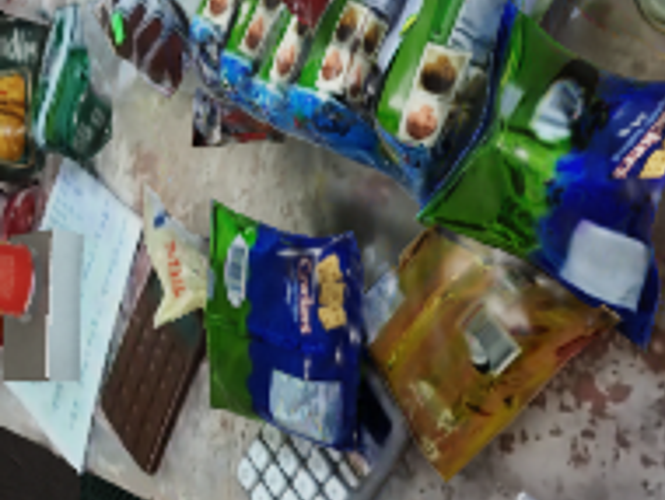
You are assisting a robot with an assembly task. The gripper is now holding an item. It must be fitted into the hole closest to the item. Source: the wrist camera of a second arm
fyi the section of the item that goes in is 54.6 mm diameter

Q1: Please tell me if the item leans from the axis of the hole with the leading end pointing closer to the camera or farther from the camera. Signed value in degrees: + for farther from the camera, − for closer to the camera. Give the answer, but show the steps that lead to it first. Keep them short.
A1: If it were straight, the item would be seen about 60° from end-on
It's seen about 62° from end-on
Its rear end leans 62 - 60 = 2° farther from the camera, so its leading end points closer to the camera
Answer: -2
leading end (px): (20, 280)
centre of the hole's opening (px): (26, 284)
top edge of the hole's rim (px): (30, 247)
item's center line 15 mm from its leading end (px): (6, 278)
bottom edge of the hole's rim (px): (23, 322)
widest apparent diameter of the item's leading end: 74 px
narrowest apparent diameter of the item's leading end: 28 px
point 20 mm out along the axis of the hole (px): (7, 281)
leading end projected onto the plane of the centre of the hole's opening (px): (26, 281)
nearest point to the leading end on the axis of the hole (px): (21, 283)
